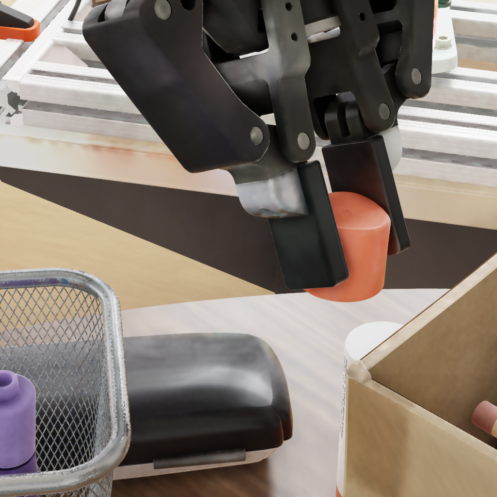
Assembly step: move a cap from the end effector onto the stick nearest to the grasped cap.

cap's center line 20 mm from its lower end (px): (345,223)
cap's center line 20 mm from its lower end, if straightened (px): (342,226)
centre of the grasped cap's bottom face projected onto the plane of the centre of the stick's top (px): (336,348)

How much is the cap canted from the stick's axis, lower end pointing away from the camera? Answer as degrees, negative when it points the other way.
-6

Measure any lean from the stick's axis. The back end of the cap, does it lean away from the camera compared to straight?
Yes
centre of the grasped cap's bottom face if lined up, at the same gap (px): (390,276)
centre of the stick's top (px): (385,345)
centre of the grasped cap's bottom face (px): (339,279)

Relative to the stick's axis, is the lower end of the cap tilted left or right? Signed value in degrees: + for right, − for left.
-2

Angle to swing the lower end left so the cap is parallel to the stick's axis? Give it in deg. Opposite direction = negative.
-2
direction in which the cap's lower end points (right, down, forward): [-0.06, 0.87, 0.49]

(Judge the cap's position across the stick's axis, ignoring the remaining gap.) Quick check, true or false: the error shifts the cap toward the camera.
True

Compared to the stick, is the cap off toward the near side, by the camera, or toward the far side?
Toward the near side, 3.3 mm.
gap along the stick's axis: 27.6 mm
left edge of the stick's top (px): (344,342)
